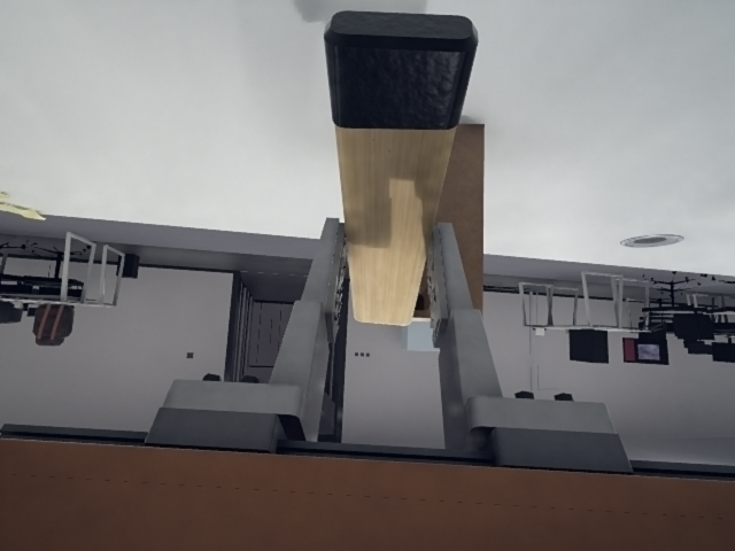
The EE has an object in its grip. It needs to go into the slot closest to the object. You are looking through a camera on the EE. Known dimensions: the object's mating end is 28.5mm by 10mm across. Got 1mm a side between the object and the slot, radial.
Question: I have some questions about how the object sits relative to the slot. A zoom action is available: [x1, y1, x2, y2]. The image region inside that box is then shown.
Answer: [280, 150, 570, 440]
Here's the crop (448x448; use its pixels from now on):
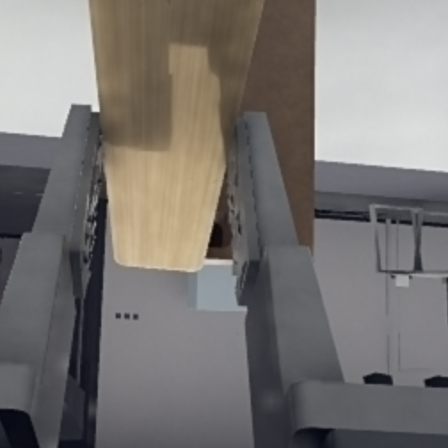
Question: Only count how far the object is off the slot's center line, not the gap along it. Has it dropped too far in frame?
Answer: Yes
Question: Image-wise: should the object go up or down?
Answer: Up
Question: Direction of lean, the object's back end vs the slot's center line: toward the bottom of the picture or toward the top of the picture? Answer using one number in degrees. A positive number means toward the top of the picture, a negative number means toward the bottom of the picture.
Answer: +21
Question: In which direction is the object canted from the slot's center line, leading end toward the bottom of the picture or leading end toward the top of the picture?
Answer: Down
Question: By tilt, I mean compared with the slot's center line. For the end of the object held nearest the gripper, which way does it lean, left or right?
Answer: right
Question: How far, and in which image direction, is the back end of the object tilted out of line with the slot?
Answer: 2° to the right
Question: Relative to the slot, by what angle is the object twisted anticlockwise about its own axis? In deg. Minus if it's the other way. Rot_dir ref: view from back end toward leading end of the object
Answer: -2
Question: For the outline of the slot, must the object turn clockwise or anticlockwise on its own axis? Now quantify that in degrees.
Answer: 2° anticlockwise
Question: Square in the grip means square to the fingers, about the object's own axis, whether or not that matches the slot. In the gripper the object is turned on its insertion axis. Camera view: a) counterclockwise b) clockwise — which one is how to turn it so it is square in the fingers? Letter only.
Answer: a
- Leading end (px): [158, 256]
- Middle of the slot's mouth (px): [188, 228]
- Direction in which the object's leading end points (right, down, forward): [0.01, 0.49, 0.87]
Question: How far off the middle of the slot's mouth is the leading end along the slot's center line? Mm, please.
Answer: Unclear from nearly end-on: roughly 0 to 21 mm. A look from the side would help.
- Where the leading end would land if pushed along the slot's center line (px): [159, 256]
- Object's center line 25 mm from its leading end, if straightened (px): [158, 252]
